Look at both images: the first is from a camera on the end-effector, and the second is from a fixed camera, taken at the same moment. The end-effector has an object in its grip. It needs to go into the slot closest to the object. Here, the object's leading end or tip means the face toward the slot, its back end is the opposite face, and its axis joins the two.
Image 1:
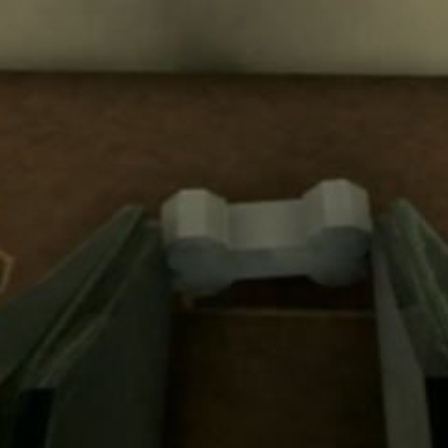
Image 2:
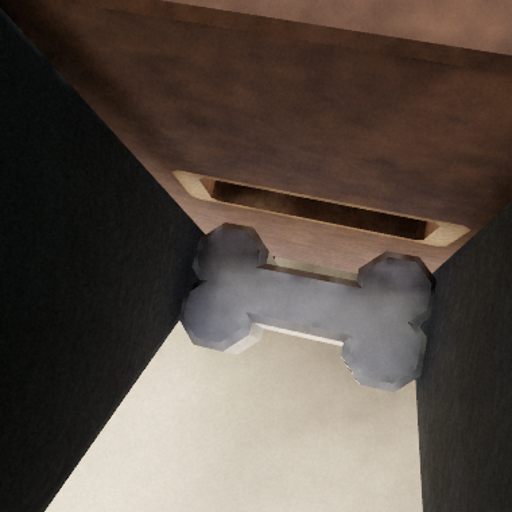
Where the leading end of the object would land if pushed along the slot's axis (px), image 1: (271, 284)
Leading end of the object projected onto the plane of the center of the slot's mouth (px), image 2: (327, 211)

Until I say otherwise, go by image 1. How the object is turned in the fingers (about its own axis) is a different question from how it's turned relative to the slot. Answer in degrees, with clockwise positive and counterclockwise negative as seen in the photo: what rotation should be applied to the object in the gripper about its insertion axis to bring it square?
+2.4°

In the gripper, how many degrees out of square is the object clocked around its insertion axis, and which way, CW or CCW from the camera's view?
2.4° CCW
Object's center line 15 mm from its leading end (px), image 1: (265, 216)
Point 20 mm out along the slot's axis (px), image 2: (285, 348)
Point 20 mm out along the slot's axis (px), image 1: (276, 208)
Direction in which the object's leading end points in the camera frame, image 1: [0.02, 0.66, 0.75]
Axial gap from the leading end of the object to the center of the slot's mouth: 5.2 mm
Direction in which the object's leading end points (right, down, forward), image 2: [0.23, -0.96, 0.16]

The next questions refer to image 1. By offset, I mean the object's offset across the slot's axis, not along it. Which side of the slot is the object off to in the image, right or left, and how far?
Left, 1.8 mm

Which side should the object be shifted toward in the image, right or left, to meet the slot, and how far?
Right, 1.8 mm
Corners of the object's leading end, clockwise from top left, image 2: (212, 218), (432, 256), (421, 274), (230, 239)
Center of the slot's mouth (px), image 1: (281, 280)

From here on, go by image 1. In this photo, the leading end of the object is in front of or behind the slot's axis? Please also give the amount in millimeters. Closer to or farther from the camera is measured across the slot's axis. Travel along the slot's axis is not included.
In front, 0.5 mm

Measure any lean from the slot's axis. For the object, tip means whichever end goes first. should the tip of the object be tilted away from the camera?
no

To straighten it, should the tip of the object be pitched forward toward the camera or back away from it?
The tip should be pitched forward toward the camera.
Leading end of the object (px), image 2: (319, 247)
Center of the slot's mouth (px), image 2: (315, 210)
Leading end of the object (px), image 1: (269, 266)
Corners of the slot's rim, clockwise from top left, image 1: (189, 252), (378, 256), (379, 311), (180, 306)

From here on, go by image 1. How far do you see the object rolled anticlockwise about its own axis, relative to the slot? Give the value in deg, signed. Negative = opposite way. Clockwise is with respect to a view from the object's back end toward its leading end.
+6.4

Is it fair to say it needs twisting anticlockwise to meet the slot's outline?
No
